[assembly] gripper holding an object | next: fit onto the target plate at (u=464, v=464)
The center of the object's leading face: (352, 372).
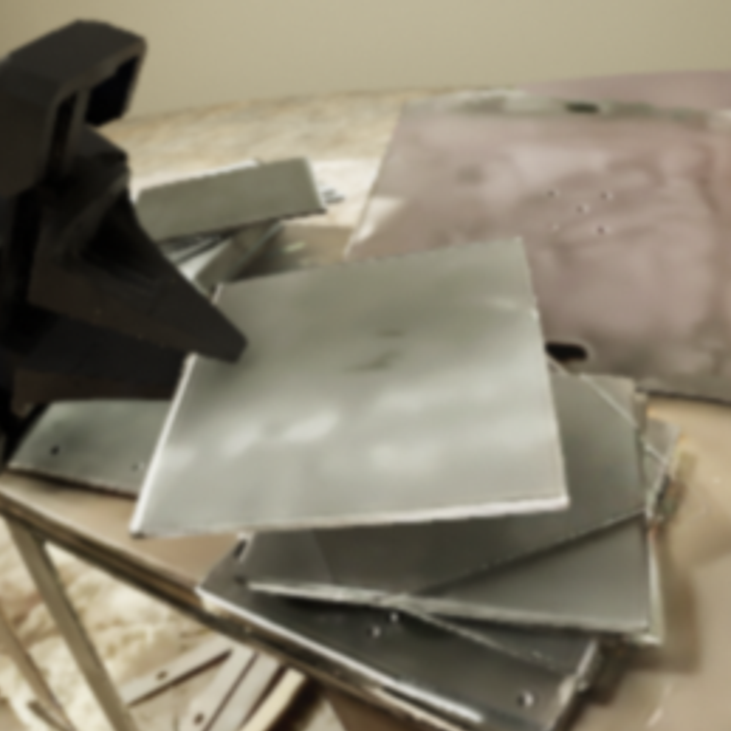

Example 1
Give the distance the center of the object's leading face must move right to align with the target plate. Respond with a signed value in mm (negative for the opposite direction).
34.6
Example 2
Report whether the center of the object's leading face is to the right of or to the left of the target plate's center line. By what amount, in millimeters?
34.6 mm left
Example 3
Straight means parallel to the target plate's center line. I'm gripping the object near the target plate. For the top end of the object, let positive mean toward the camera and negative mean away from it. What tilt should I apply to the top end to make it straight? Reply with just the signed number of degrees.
-8
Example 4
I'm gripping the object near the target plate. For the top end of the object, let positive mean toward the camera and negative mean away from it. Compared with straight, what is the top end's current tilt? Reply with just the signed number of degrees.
8
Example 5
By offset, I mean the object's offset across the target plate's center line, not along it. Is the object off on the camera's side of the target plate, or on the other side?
the other side
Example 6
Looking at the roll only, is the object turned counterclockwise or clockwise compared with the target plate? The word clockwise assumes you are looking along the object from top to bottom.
counterclockwise
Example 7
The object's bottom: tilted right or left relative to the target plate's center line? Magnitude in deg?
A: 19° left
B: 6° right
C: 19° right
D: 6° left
B
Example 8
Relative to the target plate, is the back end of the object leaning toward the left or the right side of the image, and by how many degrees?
Toward the left side, 6 degrees
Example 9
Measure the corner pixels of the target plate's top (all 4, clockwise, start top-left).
(336, 361), (634, 375), (652, 628), (231, 581)
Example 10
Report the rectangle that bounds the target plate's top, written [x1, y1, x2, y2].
[231, 361, 652, 628]
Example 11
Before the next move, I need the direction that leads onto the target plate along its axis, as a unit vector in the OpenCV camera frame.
[0.20, 0.74, 0.64]
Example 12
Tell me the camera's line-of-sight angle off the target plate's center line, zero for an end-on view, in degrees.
50
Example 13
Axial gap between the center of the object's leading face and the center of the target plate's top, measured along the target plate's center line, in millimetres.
36.5 mm
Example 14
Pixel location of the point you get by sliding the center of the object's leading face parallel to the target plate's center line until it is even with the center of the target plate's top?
(365, 459)
